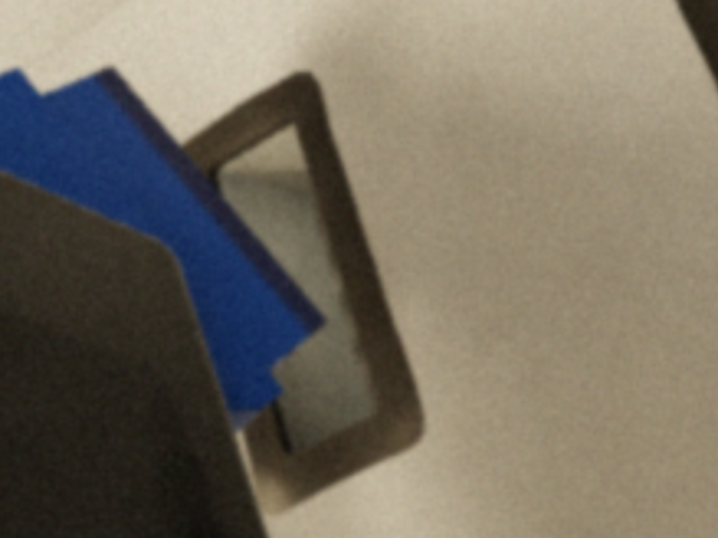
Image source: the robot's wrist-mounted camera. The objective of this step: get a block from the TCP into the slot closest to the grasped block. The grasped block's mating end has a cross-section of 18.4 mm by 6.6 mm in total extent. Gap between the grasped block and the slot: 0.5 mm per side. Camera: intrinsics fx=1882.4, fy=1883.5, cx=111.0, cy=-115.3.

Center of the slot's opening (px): (288, 282)
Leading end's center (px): (182, 225)
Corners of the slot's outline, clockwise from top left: (205, 167), (292, 114), (382, 411), (283, 459)
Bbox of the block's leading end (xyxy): [46, 64, 328, 389]
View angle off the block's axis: 34°
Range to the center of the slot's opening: 11.8 cm
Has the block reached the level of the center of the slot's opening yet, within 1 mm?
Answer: No
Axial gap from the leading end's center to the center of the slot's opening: 13 mm
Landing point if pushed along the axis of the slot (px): (319, 259)
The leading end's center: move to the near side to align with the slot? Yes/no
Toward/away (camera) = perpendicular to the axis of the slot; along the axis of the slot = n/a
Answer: No
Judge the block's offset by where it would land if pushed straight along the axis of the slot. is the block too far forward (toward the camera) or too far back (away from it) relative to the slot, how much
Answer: too far forward, 2 mm
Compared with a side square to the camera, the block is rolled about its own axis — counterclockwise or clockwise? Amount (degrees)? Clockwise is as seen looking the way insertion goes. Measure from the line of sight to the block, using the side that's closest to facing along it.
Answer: 11° counterclockwise
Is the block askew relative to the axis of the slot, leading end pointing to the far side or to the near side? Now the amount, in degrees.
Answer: 16° to the far side
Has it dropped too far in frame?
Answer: No
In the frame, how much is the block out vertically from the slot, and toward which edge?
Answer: 2 mm, toward the top edge
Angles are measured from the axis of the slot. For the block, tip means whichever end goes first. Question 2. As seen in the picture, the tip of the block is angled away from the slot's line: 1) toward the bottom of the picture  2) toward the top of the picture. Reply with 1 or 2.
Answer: 2
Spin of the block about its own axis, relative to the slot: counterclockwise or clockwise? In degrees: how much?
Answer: 11° counterclockwise
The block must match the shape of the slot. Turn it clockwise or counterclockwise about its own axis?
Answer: Clockwise
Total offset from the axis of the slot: 3 mm
